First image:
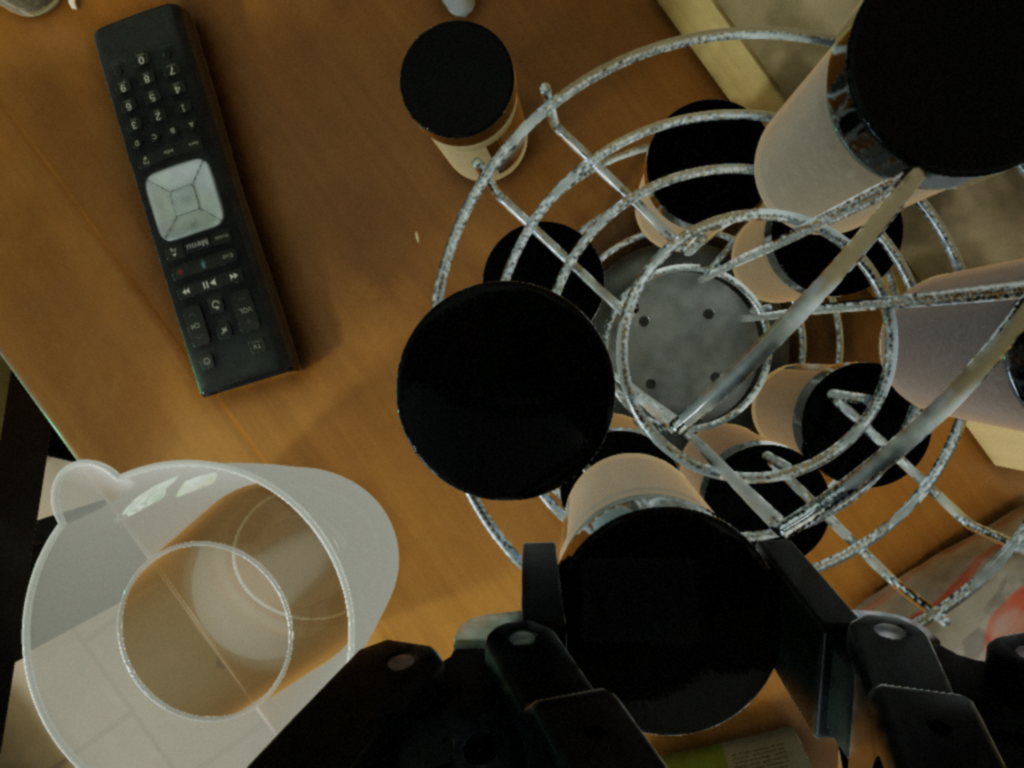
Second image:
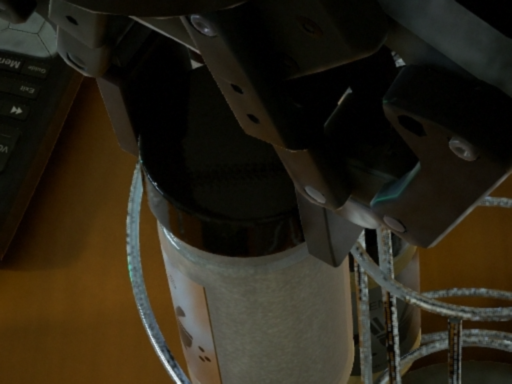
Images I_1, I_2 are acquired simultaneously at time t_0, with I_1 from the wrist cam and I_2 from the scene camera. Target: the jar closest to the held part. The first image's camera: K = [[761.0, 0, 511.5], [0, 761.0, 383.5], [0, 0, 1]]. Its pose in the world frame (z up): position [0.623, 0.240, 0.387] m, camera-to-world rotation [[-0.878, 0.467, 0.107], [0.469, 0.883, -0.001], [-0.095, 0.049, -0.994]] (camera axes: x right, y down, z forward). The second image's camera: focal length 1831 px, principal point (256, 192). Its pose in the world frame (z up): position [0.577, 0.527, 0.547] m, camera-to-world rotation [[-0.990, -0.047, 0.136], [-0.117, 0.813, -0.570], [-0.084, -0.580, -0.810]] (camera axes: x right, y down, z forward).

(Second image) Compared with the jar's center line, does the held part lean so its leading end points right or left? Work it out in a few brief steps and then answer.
Leading end at (244, 172)
10 mm back along its center line: (244, 144)
If it were straight, that would be at (240, 145)
The difference has a component of 3.5 px right
At about 4.67 px/mm, that's 3.5 / 4.67 = 0.7 mm
Its back end leans asin(0.7 / 10) = 4° that way, so its leading end points left
So: left
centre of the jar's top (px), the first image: (652, 589)
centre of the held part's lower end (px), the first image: (657, 603)
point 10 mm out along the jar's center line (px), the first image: (657, 604)
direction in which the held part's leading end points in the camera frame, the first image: [0.04, 0.00, 1.00]
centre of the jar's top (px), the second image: (247, 192)
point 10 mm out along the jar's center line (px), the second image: (243, 165)
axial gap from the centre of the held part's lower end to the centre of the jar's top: 8.3 mm
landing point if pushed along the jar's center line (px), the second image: (248, 194)
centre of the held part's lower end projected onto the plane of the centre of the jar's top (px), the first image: (654, 591)

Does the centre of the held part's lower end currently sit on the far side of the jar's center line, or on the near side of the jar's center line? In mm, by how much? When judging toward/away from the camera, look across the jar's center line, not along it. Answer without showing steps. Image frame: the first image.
0.5 mm to the far side

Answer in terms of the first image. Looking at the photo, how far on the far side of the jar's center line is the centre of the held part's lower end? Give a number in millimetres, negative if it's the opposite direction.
0.5
